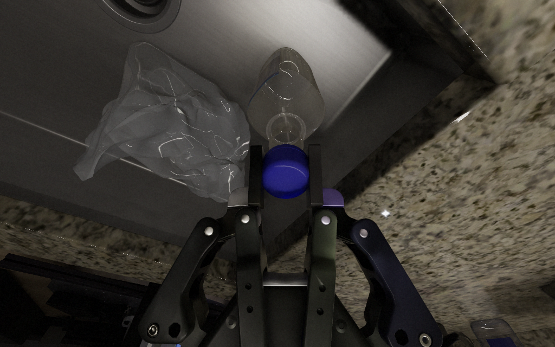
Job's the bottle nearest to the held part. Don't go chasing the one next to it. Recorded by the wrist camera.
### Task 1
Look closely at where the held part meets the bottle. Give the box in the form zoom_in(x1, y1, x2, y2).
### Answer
zoom_in(240, 110, 340, 210)
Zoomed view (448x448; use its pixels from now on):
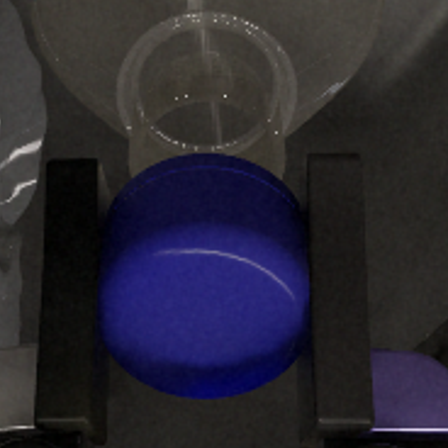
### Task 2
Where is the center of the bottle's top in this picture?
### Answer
(206, 161)
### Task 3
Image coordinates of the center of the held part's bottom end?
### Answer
(204, 242)
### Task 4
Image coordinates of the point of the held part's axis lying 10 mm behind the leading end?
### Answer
(204, 283)
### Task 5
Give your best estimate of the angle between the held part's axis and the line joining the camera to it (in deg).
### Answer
34
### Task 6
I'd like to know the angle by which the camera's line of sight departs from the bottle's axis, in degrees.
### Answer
33
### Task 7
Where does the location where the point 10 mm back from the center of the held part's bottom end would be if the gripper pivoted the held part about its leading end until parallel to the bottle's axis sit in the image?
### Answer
(204, 287)
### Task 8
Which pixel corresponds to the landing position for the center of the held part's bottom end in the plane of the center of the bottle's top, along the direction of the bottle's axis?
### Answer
(204, 173)
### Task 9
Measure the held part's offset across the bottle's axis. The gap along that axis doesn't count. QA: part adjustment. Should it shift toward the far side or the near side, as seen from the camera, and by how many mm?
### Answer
Near side, 2.1 mm
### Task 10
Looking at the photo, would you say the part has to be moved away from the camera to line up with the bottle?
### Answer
No
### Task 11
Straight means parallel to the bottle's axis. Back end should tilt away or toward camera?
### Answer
away
